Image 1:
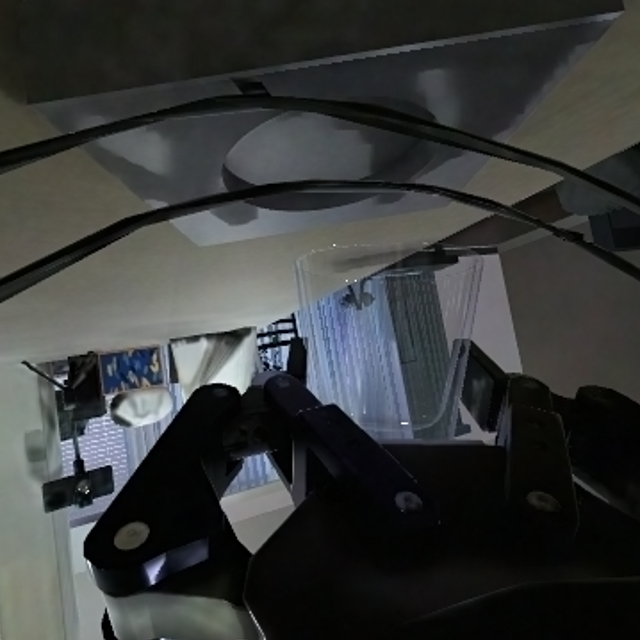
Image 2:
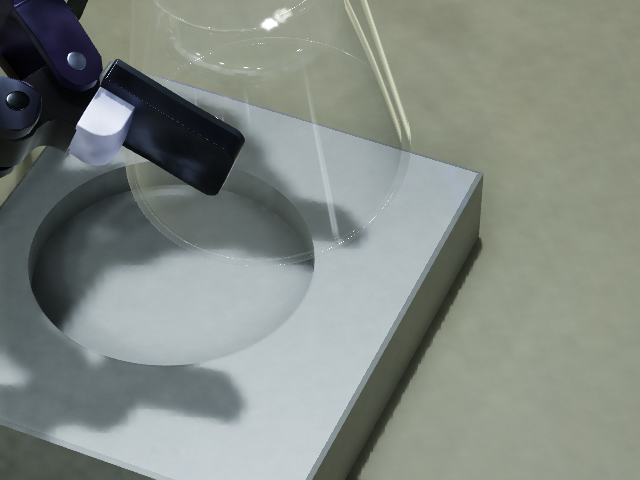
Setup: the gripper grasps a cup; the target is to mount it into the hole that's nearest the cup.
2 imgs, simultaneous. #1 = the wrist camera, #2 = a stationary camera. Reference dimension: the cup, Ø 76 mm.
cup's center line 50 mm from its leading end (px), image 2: (250, 28)
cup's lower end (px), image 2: (268, 148)
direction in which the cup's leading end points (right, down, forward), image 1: [0.02, -1.00, 0.07]
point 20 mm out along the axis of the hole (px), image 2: (168, 206)
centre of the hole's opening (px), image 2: (171, 258)
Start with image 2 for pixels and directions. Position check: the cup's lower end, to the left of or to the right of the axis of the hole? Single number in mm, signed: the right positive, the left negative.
27.0
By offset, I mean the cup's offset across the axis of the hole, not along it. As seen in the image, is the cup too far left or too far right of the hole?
Too far right
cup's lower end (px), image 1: (384, 265)
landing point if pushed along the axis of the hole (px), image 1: (370, 186)
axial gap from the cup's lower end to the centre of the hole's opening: 34.3 mm
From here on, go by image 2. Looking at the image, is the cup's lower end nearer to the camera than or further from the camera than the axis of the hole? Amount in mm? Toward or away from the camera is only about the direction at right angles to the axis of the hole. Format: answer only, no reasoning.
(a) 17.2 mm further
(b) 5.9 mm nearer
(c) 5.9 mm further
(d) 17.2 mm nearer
c
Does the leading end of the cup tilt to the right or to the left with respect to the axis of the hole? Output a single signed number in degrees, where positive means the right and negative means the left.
5
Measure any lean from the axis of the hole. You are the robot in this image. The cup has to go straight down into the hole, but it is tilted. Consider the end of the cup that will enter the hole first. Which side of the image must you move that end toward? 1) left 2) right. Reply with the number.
1
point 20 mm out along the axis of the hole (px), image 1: (340, 221)
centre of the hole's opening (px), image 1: (331, 169)
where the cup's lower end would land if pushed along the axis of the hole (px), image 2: (269, 239)
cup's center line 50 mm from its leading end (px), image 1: (382, 386)
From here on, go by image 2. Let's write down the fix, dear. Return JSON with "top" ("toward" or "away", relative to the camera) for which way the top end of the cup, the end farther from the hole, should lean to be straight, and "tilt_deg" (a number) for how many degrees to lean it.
{"top": "away", "tilt_deg": 10}
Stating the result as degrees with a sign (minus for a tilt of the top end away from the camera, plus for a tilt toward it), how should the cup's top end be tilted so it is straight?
-10°
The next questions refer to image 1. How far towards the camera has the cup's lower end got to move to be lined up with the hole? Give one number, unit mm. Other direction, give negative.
24.0
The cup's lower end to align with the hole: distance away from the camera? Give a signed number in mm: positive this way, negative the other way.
-24.0
